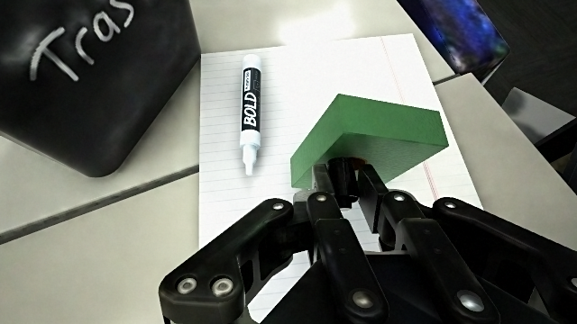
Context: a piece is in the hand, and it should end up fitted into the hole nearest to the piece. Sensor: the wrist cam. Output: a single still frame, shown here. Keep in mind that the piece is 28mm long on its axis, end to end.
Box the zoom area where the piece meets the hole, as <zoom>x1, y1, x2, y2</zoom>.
<zoom>270, 110, 370, 210</zoom>
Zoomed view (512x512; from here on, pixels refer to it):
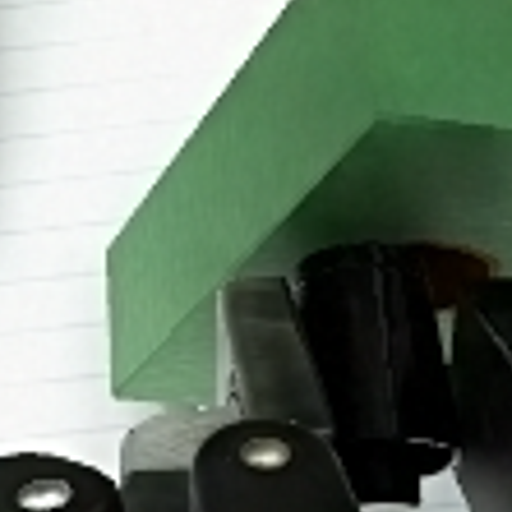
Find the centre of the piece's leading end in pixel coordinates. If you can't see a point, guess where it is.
(358,267)
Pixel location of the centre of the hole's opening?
(396,284)
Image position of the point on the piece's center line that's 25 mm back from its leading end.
(377,483)
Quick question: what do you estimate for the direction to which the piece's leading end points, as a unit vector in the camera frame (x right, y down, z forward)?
[-0.01, -0.92, 0.40]
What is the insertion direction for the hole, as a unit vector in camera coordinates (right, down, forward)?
[-0.03, -0.91, 0.41]
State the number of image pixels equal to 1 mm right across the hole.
8.5
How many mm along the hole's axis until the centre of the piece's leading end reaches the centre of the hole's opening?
2.1 mm
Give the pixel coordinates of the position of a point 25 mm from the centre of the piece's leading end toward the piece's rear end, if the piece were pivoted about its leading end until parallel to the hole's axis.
(382,482)
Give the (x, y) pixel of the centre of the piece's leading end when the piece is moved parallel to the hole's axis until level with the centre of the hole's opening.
(356,250)
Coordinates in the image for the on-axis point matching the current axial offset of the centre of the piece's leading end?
(398,300)
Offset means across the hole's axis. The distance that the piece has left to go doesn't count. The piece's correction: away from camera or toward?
Away from the camera.
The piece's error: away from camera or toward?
Toward the camera.
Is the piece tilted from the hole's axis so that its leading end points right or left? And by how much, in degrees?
Right, 1.3 degrees
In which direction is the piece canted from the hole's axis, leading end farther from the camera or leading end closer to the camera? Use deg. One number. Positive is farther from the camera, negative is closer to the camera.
-0.8
